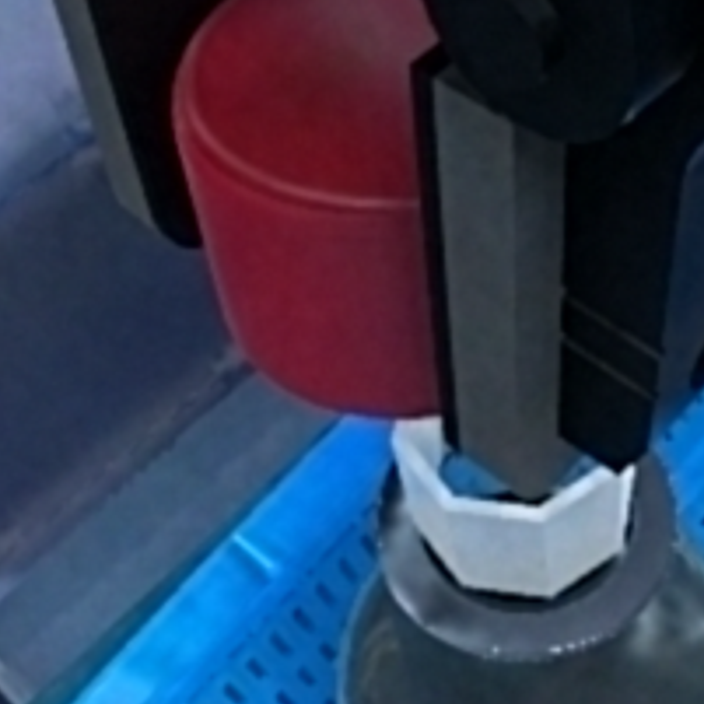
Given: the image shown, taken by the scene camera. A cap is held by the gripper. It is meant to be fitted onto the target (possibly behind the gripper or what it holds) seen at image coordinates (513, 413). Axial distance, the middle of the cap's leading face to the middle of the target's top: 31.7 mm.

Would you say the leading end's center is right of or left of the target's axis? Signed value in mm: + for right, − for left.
-6.7
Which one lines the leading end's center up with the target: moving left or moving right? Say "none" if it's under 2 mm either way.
Right
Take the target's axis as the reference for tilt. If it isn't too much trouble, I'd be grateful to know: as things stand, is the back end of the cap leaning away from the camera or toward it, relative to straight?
Away
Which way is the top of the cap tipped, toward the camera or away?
away
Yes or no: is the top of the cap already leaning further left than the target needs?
no
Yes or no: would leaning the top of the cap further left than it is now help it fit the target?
yes
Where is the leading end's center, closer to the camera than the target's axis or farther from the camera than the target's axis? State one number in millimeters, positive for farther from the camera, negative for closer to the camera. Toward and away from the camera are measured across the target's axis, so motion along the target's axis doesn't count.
-4.9
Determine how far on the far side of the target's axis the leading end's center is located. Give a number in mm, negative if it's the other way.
-4.9
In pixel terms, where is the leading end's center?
(410, 262)
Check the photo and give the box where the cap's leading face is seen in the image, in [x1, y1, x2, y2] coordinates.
[221, 131, 603, 420]
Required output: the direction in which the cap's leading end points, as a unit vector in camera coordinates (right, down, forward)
[-0.05, 0.62, 0.78]
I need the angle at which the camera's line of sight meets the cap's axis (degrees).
42
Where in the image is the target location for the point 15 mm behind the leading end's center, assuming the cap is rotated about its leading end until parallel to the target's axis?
(384, 127)
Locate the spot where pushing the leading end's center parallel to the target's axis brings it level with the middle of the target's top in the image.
(452, 467)
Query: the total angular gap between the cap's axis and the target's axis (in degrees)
4
